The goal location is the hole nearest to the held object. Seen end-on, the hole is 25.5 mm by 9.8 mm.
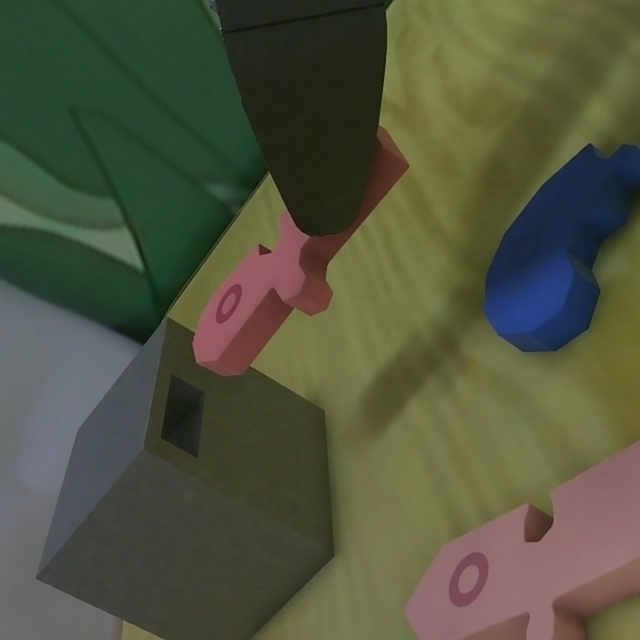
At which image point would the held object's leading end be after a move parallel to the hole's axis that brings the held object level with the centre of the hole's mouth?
(174, 398)

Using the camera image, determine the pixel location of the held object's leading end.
(206, 359)

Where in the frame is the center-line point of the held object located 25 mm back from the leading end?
(270, 280)

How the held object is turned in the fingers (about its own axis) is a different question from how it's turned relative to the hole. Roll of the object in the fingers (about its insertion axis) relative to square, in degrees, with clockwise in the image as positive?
-8°

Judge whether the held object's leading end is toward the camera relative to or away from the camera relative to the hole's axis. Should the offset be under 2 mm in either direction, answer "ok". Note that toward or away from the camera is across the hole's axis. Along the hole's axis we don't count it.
Away

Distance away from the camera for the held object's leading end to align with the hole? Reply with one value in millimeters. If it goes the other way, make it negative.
-2.9

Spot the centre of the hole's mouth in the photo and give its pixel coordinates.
(184, 414)

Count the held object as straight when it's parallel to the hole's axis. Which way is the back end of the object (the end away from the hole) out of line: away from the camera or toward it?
Away from the camera

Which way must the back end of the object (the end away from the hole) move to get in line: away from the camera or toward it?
Toward it

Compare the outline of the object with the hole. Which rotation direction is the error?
Counterclockwise

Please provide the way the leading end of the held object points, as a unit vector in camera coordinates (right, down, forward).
[-0.61, 0.72, 0.34]

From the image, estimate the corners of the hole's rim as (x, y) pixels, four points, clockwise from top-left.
(171, 373), (205, 393), (197, 458), (160, 437)

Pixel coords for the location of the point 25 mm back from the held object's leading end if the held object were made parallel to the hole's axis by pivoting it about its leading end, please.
(270, 282)
